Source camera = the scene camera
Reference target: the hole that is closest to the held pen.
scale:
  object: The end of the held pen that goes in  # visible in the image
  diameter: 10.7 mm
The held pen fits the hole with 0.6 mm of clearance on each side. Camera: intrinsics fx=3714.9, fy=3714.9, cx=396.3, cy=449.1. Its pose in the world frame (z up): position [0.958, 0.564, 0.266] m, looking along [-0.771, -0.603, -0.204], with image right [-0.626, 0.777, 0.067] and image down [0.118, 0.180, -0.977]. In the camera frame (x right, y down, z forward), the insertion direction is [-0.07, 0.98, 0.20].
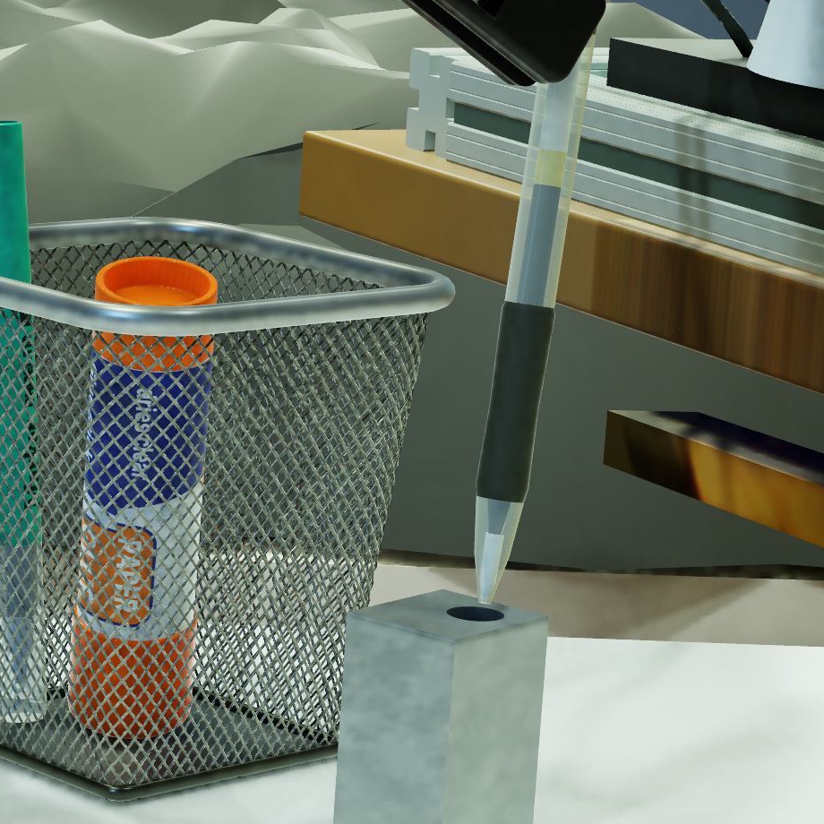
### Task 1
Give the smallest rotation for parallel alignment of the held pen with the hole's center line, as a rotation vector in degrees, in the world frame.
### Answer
[-2, 10, 0]
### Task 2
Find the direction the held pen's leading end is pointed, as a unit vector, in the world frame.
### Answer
[0.17, 0.03, -0.98]
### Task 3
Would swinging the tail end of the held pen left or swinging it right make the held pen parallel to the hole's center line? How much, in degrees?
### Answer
Left, 4.3 deg
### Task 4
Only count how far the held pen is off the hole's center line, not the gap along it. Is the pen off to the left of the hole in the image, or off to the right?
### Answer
It's off to the right.
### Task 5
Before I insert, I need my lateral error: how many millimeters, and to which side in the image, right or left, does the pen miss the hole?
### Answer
1.6 mm, right
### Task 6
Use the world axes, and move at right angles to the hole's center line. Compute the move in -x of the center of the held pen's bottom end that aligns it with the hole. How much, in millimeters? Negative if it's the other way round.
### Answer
-2.4
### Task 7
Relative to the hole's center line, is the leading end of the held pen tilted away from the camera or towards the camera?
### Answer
Towards
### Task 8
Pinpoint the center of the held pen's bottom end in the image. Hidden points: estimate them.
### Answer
[484, 603]
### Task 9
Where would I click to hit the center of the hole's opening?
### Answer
[475, 613]
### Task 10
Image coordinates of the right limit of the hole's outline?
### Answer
[504, 616]
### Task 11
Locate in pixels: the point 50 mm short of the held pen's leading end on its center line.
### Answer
[521, 360]
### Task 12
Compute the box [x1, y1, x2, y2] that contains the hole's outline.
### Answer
[446, 606, 504, 621]
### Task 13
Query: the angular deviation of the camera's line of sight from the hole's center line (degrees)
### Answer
75.8 deg
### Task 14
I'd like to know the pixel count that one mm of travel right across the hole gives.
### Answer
4.9
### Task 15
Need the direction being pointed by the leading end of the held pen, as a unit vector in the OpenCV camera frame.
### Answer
[-0.15, 0.99, 0.05]
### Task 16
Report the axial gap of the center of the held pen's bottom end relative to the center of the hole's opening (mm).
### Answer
2.0 mm
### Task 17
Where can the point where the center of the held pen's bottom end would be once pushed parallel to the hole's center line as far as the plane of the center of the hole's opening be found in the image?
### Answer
[483, 612]
